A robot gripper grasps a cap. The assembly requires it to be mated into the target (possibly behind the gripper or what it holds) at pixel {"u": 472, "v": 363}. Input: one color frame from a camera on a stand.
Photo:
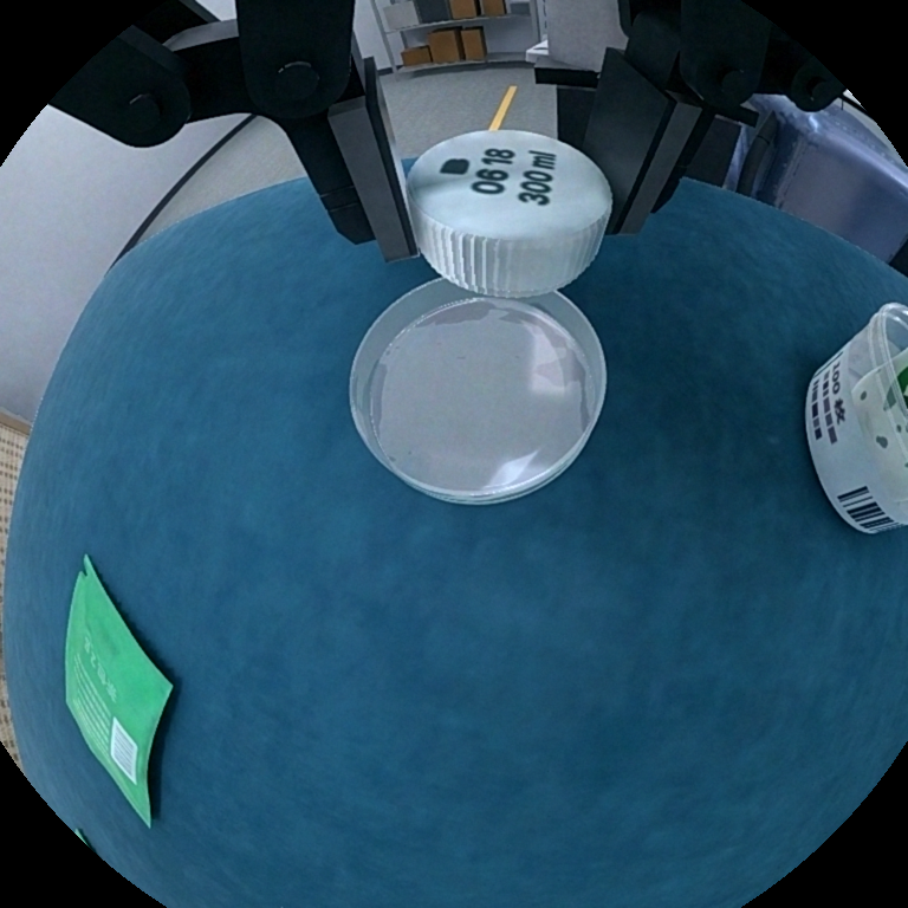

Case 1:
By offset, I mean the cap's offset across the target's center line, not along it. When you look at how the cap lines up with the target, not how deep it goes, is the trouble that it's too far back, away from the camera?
Yes
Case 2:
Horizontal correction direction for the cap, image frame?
left
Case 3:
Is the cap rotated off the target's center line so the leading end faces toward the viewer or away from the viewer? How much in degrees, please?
Away, 6°
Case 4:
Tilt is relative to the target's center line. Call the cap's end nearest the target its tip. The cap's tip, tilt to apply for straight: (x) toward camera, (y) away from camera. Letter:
x
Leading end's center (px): (506, 232)
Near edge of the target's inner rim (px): (482, 491)
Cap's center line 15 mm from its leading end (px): (508, 181)
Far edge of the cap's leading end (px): (496, 183)
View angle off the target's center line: 32°
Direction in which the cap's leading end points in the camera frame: [0.08, 0.21, 0.97]
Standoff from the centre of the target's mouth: 16.4 mm
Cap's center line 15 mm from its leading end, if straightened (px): (501, 177)
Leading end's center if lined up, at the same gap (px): (461, 319)
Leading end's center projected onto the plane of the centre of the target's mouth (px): (510, 280)
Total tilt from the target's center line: 8°
